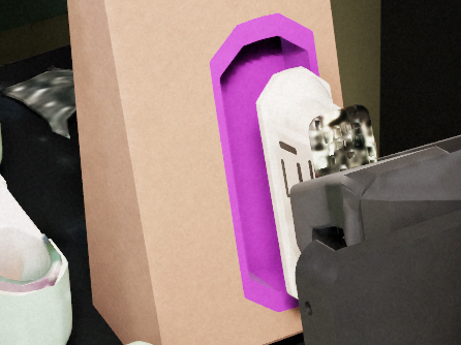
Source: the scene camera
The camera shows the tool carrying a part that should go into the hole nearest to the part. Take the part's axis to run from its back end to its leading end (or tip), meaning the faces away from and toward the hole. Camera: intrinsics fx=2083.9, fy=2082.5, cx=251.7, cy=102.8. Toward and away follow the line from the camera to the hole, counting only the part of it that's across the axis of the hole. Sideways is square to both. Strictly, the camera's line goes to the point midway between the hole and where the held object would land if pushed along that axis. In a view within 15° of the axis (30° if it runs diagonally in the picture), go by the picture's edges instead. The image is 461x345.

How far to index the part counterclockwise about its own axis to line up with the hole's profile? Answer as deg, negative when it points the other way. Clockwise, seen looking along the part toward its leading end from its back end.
0.6

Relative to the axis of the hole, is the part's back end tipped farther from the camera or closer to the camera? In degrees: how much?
3.4° closer

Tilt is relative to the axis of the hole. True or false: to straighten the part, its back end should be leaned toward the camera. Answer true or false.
false

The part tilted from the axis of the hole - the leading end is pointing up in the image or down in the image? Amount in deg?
2.6° down

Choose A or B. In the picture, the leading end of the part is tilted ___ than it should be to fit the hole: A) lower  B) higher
A

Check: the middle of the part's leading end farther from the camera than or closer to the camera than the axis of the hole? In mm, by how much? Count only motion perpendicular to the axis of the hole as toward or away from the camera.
3.6 mm farther

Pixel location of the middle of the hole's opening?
[278, 166]

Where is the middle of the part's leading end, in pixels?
[305, 188]

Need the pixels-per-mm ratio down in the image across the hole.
4.4

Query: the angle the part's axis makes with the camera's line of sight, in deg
30.6

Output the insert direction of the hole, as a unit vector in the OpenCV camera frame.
[-0.45, -0.26, 0.85]

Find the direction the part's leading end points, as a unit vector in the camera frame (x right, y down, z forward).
[-0.43, -0.19, 0.88]

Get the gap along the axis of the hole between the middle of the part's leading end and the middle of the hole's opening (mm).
8.5

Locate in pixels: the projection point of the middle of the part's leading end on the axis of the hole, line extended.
[296, 177]

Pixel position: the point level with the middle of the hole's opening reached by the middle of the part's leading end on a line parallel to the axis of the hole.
[287, 176]

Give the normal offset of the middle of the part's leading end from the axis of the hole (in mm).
3.7
